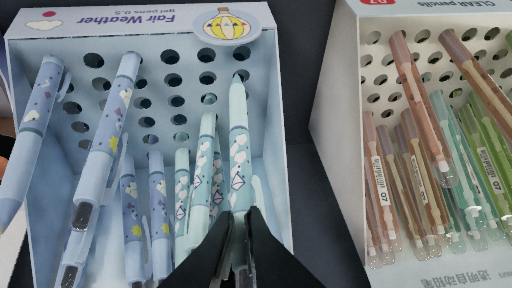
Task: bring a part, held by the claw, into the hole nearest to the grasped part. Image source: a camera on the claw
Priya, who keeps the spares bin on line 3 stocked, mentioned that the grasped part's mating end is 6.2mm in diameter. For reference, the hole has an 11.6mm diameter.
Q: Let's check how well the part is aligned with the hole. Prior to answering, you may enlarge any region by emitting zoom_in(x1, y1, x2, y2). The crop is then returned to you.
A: zoom_in(180, 30, 280, 130)
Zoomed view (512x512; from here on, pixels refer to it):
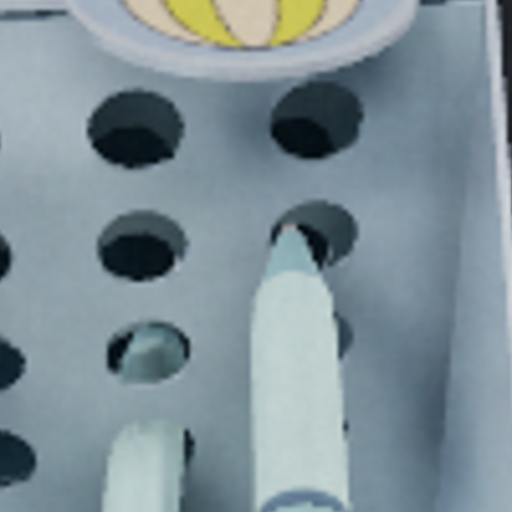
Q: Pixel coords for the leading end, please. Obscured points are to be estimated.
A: [289, 230]
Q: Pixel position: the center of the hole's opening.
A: [314, 238]
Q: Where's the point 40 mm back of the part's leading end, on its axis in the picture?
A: [300, 455]
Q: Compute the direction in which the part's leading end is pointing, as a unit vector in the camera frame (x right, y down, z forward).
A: [-0.07, -0.76, 0.65]
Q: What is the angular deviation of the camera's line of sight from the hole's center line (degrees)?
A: 36.3 degrees
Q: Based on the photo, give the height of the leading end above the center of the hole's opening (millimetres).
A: 2.8 mm
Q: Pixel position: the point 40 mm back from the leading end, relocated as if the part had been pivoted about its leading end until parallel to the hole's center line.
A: [343, 437]
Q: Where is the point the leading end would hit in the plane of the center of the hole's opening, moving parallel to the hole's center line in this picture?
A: [286, 217]
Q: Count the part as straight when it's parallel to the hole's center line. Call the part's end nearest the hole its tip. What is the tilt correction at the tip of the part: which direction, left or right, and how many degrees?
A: Left, 7.5°
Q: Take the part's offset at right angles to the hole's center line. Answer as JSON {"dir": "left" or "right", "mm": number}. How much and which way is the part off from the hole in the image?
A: {"dir": "left", "mm": 2.8}
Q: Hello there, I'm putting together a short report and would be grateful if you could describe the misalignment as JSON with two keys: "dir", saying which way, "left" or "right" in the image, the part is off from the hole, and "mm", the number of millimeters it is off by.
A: {"dir": "left", "mm": 2.8}
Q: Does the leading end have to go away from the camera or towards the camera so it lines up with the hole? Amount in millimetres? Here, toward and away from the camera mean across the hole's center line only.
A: Away, 4.3 mm
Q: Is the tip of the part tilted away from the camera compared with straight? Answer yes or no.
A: no
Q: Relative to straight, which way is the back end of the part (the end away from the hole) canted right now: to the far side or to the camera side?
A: Far side
